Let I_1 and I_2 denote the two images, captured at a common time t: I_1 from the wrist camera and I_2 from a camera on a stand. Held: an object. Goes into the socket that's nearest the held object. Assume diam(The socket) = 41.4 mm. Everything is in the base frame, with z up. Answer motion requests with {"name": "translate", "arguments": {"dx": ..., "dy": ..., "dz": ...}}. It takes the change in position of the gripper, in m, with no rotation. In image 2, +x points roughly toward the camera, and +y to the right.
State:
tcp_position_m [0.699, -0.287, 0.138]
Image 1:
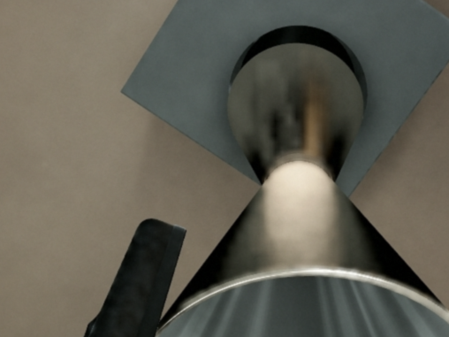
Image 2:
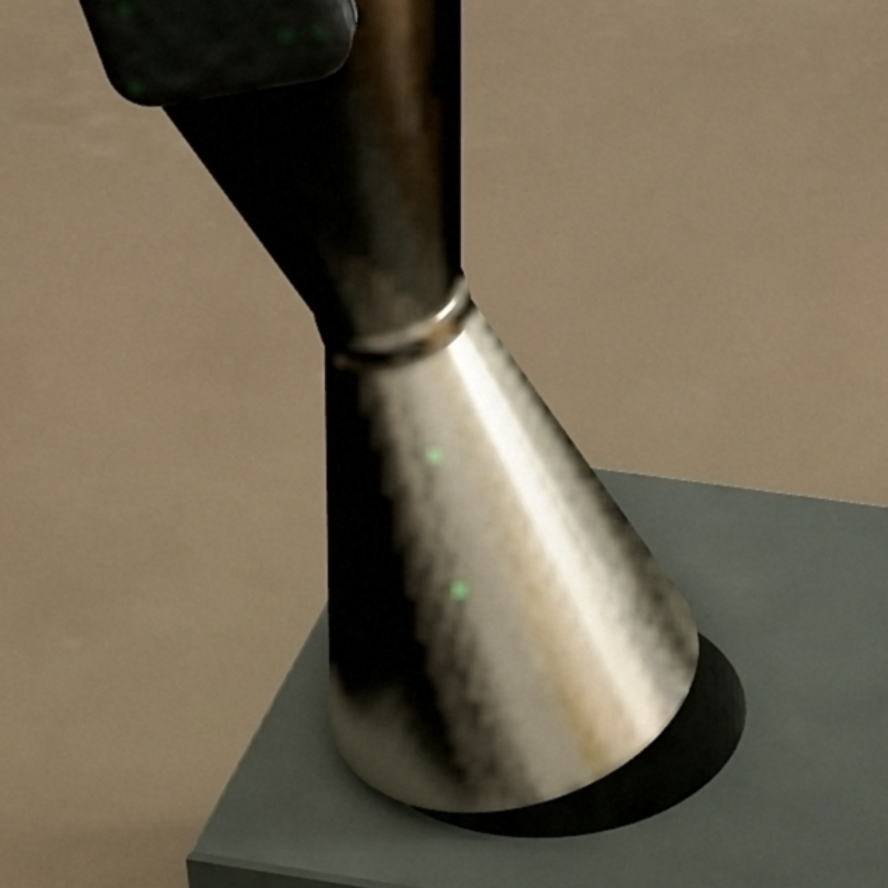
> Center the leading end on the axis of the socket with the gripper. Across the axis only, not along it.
{"name": "translate", "arguments": {"dx": 0.000, "dy": 0.003, "dz": 0.000}}
